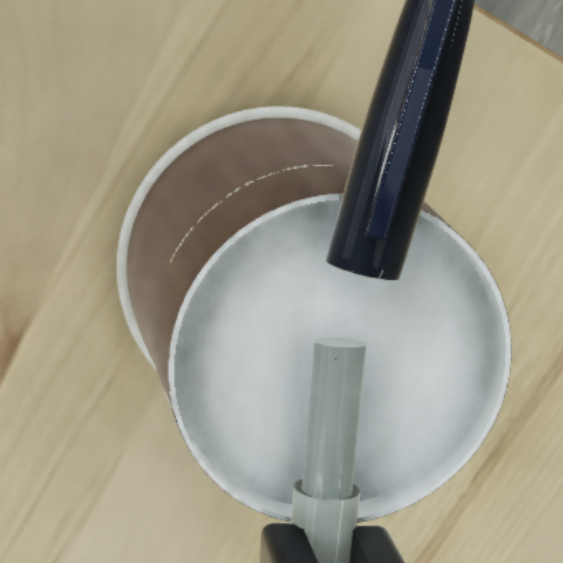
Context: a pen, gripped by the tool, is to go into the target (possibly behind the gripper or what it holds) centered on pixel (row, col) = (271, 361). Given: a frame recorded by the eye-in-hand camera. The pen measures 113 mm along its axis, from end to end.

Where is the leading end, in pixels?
(340, 342)

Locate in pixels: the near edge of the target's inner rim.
(360, 274)

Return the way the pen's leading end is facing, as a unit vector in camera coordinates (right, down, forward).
[0.04, -0.96, -0.29]

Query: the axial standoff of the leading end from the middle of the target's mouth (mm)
12.8 mm

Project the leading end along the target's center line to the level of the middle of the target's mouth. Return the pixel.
(361, 269)

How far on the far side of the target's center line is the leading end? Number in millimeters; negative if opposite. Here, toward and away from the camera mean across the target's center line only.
2.8

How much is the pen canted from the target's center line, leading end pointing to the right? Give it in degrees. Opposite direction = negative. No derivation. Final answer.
-11

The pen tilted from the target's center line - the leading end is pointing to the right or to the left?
left
